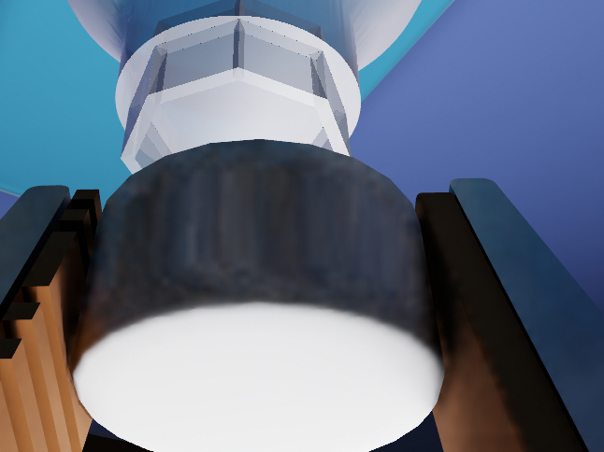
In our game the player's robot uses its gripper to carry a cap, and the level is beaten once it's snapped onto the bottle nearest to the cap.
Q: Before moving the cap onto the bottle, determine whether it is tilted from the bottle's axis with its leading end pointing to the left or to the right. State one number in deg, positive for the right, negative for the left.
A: 0

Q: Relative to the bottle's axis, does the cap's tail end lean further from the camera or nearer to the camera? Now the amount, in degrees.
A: 1 degree further

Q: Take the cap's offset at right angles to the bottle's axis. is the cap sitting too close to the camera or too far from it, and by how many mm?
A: too close to the camera, 1.6 mm

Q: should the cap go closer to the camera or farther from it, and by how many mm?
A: farther from the camera, 1.6 mm
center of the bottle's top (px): x=237, y=161
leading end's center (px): x=258, y=244
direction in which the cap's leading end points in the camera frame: [0.01, -0.78, 0.63]
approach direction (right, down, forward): [0.00, -0.77, 0.63]

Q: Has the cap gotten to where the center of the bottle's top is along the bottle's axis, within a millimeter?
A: no
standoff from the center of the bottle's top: 12.4 mm
